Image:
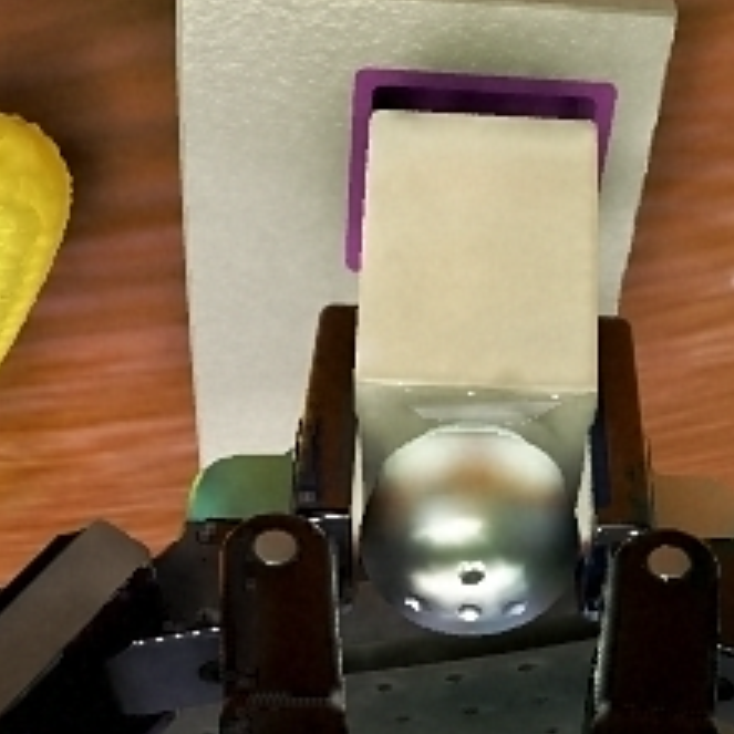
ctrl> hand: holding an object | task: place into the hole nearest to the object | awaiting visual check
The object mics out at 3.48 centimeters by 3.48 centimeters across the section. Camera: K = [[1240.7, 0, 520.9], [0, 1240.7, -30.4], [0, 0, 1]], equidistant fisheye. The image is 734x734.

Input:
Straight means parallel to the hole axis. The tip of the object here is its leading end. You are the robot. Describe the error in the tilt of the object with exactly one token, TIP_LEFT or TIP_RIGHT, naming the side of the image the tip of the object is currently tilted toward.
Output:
TIP_RIGHT
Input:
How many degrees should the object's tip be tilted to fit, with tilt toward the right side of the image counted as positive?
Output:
-3°
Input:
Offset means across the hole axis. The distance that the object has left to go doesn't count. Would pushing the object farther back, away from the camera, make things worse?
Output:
No
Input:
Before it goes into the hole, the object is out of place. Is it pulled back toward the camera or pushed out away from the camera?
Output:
Pulled back
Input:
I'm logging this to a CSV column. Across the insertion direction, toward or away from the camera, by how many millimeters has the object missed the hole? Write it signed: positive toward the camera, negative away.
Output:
2
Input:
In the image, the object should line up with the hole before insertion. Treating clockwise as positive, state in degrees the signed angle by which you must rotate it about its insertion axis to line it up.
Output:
+3°
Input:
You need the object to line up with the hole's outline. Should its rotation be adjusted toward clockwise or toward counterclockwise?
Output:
It should be adjusted toward clockwise.
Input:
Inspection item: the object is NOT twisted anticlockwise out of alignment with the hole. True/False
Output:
False
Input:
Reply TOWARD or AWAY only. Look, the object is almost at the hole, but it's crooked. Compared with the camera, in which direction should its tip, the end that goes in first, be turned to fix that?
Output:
TOWARD
